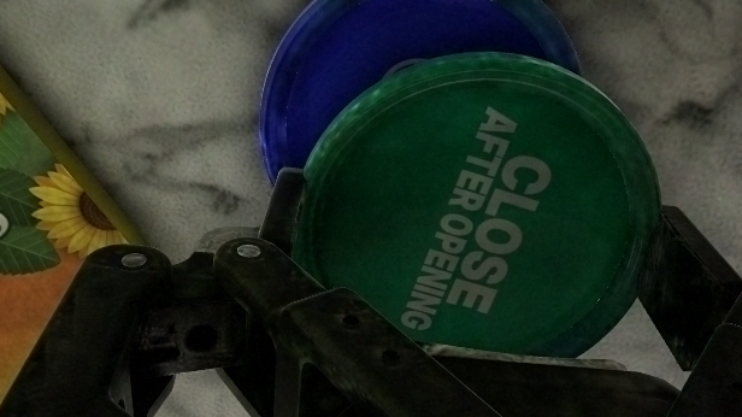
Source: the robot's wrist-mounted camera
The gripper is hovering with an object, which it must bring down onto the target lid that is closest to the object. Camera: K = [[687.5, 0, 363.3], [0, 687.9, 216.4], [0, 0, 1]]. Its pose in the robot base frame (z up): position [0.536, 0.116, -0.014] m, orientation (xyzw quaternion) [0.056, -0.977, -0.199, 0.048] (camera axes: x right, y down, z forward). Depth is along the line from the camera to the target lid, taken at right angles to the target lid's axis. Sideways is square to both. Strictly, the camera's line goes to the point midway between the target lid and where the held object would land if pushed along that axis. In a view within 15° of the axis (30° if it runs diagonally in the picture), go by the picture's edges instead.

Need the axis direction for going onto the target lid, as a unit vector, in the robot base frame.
[0.00, 0.00, -1.00]

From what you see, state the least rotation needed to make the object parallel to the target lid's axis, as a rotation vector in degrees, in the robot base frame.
[3, -4, 0]

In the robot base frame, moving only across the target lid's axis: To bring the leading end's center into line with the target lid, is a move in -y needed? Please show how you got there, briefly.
Move right ≈ 1.2 mm, along [-0.81, -0.59, 0.00]
Move away from the camera ≈ -20.2 mm, along [-0.59, 0.81, 0.00]
y: 1.2 × -0.59 + -20.2 × 0.81 = -17.1 mm
Answer: yes

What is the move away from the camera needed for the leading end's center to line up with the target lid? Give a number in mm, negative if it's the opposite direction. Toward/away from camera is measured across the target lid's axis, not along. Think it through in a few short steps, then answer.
Leading end at (472, 230), target lid at (426, 133)
Gap along the axis ≈ 21.2 mm
Pushed straight on, it lands at (455, 198)
Its miss has a component of 70.4 px away from the camera
Scale that way ≈ 3.49 px/mm
Offset = 70.4 / 3.49 = 20.2 mm
Answer: -20.2

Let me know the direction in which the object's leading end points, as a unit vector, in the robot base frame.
[-0.07, -0.06, -1.00]

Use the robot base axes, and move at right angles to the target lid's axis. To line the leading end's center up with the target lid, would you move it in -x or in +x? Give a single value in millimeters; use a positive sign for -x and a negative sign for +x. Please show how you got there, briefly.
Move right ≈ 1.2 mm, along [-0.81, -0.59, 0.00]
Move away from the camera ≈ -20.2 mm, along [-0.59, 0.81, 0.00]
x: 1.2 × -0.81 + -20.2 × -0.59 = 10.9 mm
Answer: -10.9
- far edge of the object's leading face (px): (540, 357)
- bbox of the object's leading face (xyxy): [294, 51, 652, 372]
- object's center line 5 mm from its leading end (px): (475, 240)
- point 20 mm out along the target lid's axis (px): (439, 158)
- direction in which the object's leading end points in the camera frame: [0.01, -0.44, 0.90]
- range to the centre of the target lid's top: 18.1 cm
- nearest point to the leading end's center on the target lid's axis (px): (440, 159)
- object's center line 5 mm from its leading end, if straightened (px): (476, 239)
